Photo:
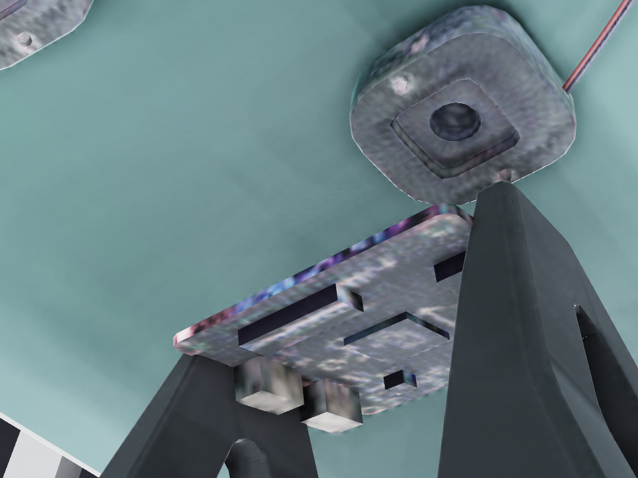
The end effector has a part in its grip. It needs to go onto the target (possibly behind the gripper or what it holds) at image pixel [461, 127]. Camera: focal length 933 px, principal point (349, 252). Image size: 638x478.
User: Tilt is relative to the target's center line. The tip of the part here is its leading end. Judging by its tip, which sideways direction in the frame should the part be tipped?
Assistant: Right

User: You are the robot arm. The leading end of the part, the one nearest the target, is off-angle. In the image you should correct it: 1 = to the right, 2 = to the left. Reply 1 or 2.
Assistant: 1

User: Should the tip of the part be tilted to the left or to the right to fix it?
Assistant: The tip should be tilted to the right.

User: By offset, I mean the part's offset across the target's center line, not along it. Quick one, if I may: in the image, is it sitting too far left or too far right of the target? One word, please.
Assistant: left

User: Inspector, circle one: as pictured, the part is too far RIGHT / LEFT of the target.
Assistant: Left

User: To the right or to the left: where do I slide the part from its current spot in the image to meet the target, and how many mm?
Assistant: To the right, 7 mm

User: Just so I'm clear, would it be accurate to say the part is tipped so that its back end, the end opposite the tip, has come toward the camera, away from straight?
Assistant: No

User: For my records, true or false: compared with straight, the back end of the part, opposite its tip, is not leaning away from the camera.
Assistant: False

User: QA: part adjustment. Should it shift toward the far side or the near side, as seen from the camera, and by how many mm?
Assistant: Near side, 10 mm

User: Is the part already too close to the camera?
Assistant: No

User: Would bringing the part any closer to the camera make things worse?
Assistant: No
